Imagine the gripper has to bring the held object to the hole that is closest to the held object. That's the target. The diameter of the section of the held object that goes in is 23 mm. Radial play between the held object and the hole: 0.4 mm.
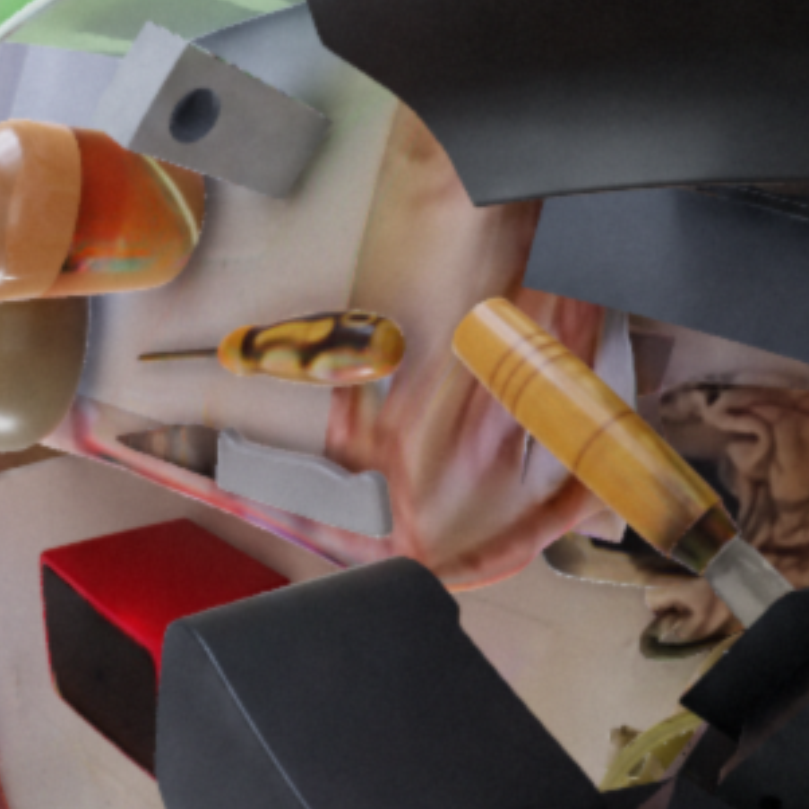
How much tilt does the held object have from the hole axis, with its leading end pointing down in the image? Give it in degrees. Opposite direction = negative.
-5
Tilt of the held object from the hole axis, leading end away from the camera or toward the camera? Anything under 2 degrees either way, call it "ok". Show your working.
If it were straight, the held object would be seen about 67° from end-on
It's seen about 58° from end-on
Its back end leans 67 - 58 = 9° toward the camera, so its leading end points away from the camera
Final answer: away
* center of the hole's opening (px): (195, 115)
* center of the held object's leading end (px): (481, 327)
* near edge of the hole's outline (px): (177, 103)
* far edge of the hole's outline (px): (212, 127)
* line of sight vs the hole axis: 38 degrees
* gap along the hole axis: 167.0 mm
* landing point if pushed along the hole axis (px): (187, 115)
